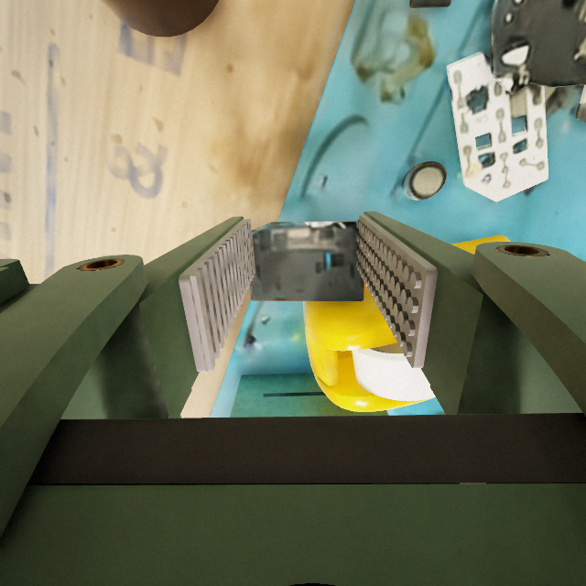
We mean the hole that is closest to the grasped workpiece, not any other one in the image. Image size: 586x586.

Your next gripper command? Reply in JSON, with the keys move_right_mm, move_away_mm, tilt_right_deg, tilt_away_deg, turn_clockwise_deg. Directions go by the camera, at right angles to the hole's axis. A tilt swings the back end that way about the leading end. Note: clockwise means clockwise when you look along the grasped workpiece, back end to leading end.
{"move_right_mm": -0.1, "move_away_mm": 11.9, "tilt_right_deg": 0, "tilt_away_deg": -6, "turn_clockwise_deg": -7}
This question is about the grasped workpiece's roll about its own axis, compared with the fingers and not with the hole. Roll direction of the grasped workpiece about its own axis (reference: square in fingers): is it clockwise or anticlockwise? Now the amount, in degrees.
clockwise, 6°
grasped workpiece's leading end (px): (305, 301)
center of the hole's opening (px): (308, 393)
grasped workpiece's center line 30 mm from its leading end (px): (303, 229)
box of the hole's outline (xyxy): [262, 390, 355, 397]
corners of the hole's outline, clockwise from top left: (263, 393), (354, 390), (355, 394), (262, 397)
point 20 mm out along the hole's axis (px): (307, 362)
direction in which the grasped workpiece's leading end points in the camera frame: [0.05, 0.96, 0.26]
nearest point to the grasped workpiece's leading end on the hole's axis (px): (305, 291)
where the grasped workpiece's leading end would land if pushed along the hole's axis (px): (309, 410)
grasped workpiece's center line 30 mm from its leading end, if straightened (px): (303, 229)
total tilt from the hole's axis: 6°
